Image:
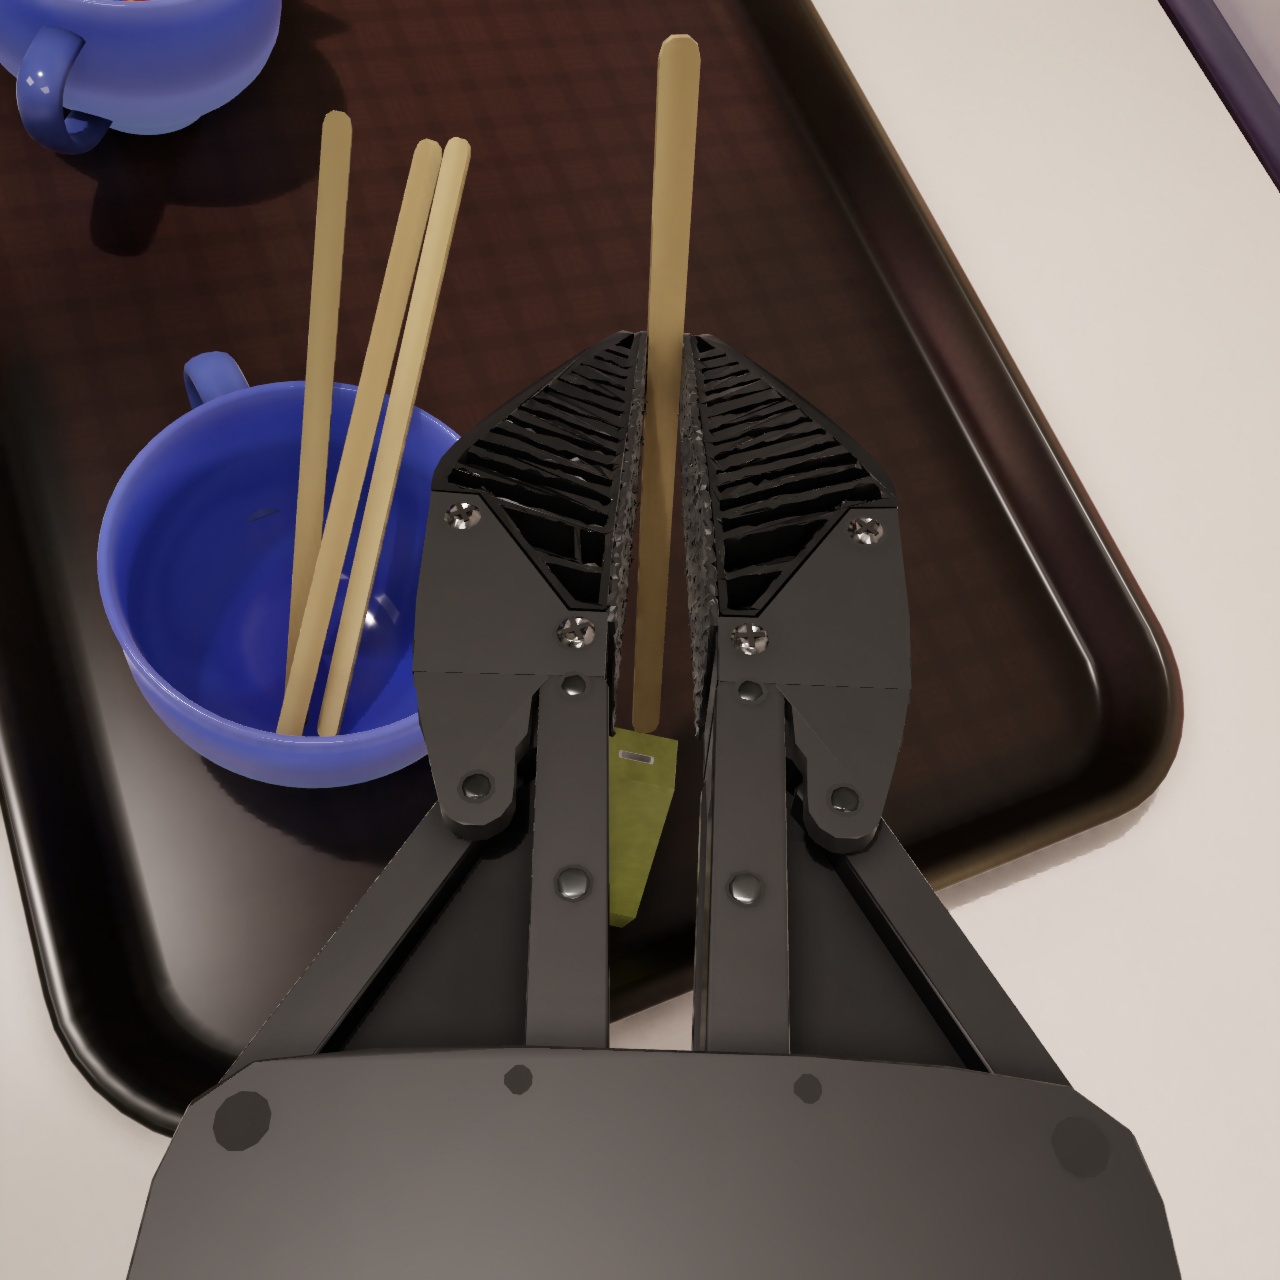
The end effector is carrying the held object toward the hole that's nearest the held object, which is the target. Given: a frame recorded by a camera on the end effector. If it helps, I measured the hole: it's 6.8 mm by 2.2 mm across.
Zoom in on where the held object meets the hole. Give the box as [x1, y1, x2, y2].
[570, 620, 770, 820]
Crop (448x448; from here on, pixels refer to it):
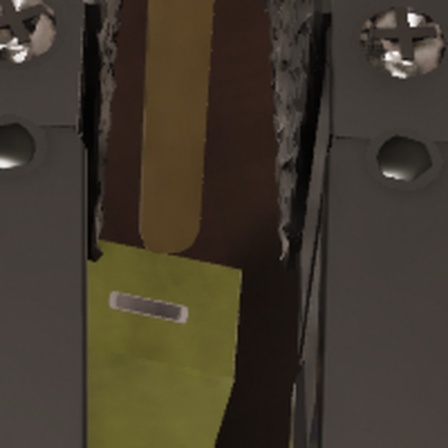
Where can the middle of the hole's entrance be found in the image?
(148, 307)
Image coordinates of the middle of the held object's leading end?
(168, 248)
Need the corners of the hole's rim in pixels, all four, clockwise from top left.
(116, 293), (182, 307), (181, 321), (114, 307)
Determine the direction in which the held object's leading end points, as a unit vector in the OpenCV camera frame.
[-0.03, 0.73, 0.68]
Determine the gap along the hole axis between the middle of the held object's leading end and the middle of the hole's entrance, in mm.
8.1
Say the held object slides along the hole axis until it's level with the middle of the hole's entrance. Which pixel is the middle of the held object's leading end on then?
(151, 309)
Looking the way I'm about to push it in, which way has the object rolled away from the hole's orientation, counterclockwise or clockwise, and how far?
Counterclockwise, 14°.
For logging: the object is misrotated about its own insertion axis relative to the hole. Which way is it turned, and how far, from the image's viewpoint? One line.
counterclockwise 14 degrees
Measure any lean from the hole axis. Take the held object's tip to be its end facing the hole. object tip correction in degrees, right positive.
-8
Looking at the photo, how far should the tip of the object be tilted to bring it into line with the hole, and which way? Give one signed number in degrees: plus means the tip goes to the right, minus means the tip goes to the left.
-8°
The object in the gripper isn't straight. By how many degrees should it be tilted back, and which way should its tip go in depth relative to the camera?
10°, tip toward the camera
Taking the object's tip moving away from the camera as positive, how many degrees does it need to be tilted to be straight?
-10°
